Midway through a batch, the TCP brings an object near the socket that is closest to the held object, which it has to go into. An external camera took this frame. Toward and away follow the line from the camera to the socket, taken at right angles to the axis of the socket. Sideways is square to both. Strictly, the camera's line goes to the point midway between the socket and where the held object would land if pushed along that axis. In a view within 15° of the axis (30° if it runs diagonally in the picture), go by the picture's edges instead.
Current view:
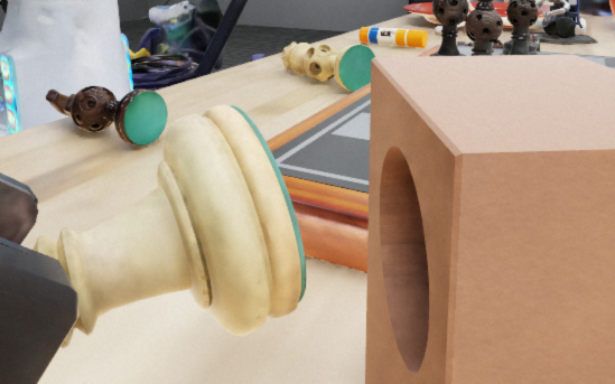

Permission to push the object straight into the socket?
No. Swing the object's tail end 20 degrees toward the top of the picture and 17 degrees to the far side, pivoting on its leading end. Shift the object 7.3 mm toward the bottom of the picture and 3.7 mm to the far side. Then guide it straight in.
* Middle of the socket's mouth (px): [399, 251]
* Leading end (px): [261, 201]
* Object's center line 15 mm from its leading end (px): [155, 245]

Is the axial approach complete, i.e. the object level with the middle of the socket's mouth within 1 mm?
No
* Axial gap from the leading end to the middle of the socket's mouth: 19.7 mm
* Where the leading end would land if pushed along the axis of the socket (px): [400, 196]
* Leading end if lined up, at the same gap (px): [262, 256]
